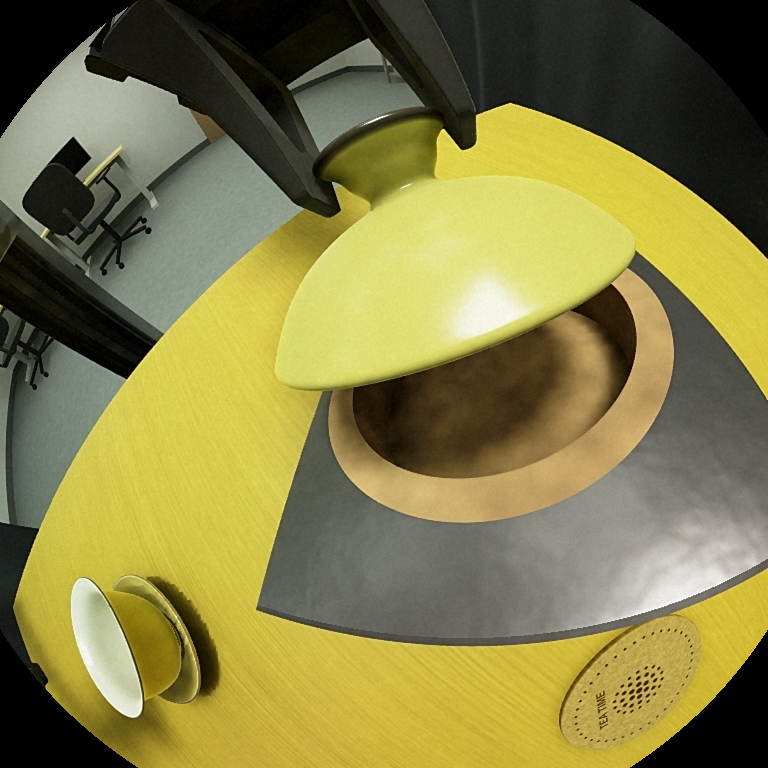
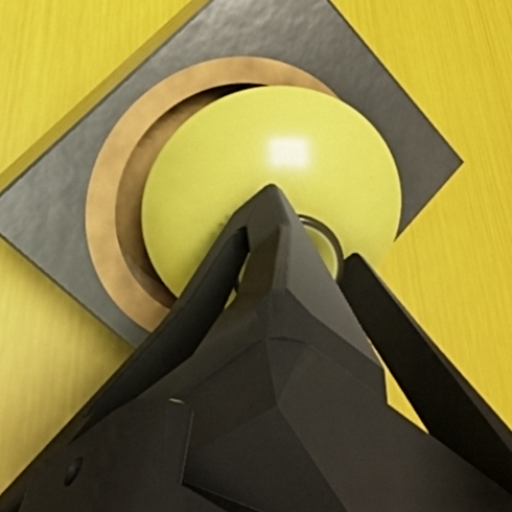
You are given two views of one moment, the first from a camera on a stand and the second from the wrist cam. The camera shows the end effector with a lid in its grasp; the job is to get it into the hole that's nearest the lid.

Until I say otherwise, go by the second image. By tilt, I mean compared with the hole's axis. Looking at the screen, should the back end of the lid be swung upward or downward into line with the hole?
upward
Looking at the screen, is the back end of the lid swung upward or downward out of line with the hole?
downward
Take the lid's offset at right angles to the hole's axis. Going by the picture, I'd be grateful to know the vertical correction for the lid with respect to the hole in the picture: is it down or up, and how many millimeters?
Down, 3 mm
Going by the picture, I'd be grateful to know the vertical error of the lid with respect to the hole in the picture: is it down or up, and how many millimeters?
Up, 3 mm
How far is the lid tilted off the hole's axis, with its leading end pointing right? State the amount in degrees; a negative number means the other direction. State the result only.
11.8
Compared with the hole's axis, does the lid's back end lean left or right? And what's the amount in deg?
11.8° left
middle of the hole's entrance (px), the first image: (480, 336)
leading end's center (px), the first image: (445, 283)
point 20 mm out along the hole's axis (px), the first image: (449, 271)
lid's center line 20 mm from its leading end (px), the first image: (404, 194)
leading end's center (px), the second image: (274, 210)
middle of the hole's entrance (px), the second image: (240, 202)
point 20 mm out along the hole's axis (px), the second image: (257, 222)
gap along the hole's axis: 20 mm
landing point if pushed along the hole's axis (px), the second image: (255, 191)
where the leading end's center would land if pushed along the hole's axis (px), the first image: (479, 352)
